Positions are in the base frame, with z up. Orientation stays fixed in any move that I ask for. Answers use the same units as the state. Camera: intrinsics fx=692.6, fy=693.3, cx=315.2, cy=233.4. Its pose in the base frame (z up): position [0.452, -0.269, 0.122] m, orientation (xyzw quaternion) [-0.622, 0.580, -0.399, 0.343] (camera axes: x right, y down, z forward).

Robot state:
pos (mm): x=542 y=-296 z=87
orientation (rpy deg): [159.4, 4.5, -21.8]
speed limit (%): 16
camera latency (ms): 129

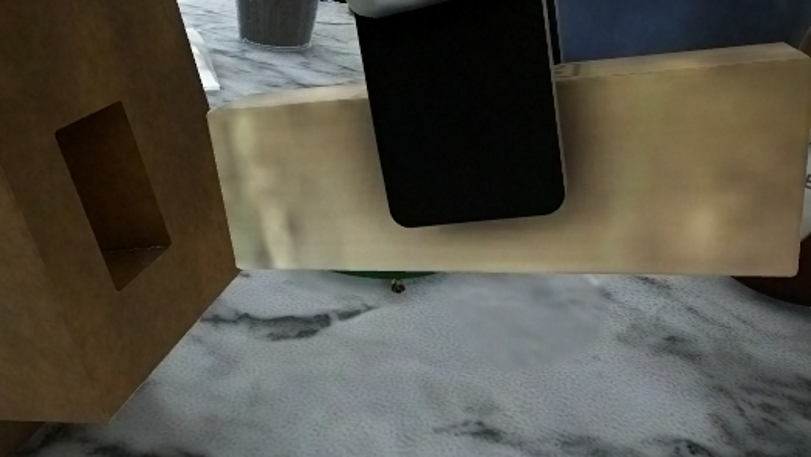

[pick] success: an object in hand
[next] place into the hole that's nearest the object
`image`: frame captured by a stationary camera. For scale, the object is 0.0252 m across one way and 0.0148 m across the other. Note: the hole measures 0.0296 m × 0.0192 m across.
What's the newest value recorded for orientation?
[159.4, 4.5, -21.8]
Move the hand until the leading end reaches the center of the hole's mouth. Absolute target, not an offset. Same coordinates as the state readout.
x=552 y=-273 z=78
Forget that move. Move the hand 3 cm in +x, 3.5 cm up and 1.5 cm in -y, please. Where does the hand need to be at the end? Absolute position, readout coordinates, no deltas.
x=572 y=-311 z=122
